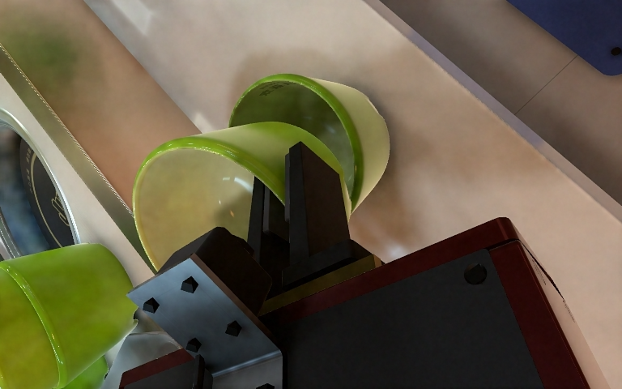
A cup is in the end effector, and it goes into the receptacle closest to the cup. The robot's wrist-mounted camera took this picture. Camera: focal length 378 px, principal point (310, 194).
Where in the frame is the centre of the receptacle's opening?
(284, 162)

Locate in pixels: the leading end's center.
(284, 191)

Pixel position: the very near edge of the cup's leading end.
(343, 168)

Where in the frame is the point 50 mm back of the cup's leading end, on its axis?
(238, 230)

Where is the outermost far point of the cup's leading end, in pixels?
(236, 210)

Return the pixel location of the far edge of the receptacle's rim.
(235, 183)

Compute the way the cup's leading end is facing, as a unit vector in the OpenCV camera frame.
[0.42, -0.42, 0.81]

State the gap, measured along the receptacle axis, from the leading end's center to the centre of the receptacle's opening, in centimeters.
1.31 cm

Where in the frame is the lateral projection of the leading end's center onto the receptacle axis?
(271, 166)

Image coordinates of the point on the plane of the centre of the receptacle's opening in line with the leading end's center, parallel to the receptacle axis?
(296, 186)

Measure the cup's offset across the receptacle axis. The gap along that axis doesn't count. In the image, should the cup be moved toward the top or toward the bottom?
Top

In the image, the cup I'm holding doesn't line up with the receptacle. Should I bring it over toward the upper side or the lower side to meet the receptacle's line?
upper

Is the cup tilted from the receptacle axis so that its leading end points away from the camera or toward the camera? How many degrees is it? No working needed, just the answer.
away, 5°

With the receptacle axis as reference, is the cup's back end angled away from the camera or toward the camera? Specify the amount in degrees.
toward, 5°

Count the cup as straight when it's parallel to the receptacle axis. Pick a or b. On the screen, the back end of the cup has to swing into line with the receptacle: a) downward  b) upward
b
